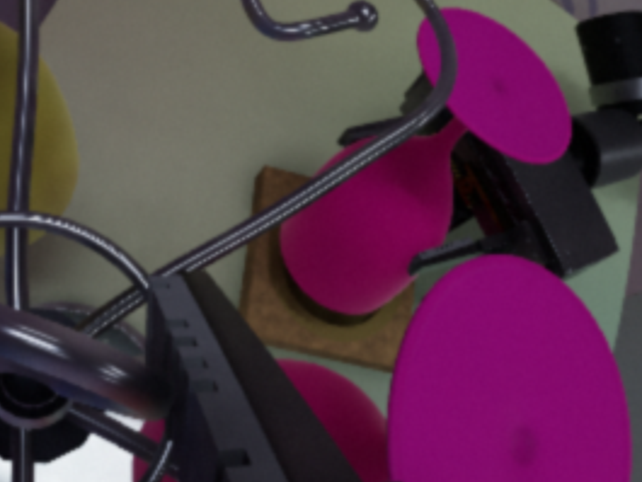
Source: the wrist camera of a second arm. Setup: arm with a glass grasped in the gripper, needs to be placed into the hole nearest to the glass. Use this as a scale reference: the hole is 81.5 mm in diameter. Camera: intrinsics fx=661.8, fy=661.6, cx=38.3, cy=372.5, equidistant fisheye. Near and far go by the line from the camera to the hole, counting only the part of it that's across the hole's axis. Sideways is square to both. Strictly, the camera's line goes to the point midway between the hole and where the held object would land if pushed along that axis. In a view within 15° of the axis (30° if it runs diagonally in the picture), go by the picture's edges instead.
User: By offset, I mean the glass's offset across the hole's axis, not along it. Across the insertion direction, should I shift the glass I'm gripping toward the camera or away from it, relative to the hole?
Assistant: I should shift it away from the camera.
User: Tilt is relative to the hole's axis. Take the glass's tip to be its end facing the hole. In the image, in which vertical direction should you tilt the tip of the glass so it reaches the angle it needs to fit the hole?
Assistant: Up
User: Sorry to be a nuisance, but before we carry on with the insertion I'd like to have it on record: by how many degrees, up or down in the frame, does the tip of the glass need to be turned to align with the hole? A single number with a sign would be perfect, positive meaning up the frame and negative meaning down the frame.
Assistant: +6.9°
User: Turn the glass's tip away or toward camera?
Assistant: away
